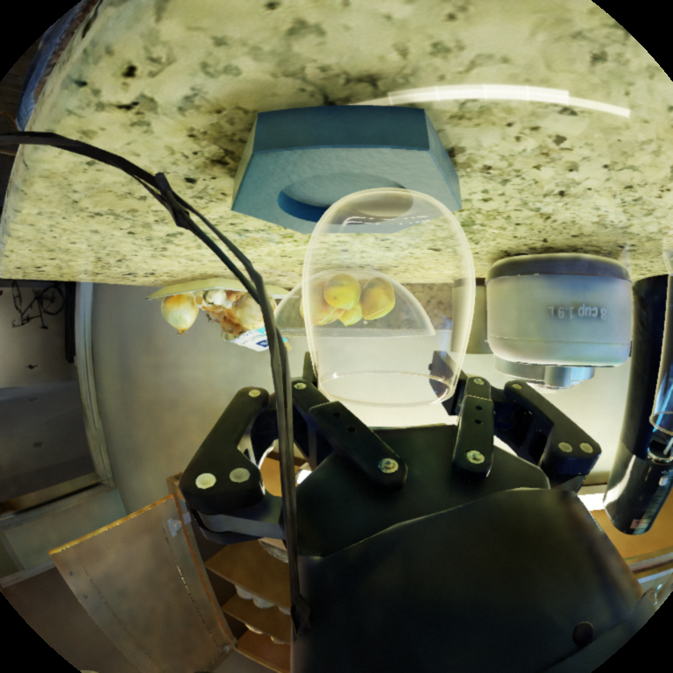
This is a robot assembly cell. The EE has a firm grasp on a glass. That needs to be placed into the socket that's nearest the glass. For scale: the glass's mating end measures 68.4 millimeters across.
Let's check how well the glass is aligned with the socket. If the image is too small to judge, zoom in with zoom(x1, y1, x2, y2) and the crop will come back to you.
zoom(200, 20, 610, 430)
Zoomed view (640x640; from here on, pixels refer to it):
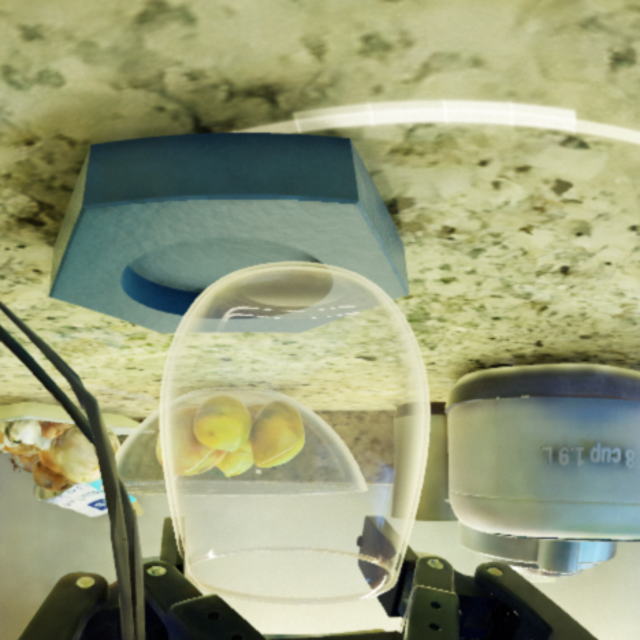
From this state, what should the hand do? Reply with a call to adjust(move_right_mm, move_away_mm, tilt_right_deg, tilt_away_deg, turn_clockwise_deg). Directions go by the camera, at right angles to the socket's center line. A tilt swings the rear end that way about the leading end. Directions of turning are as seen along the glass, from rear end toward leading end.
adjust(-21.9, 4.7, 0, -2, 0)
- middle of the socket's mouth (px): (226, 286)
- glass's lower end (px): (294, 288)
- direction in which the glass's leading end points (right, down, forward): [0.01, -1.00, -0.09]
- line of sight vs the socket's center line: 67 degrees
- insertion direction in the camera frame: [0.01, -1.00, -0.06]
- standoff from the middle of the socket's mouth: 3 mm
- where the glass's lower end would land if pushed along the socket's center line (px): (293, 281)
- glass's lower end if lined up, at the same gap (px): (226, 294)
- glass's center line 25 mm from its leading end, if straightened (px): (296, 362)
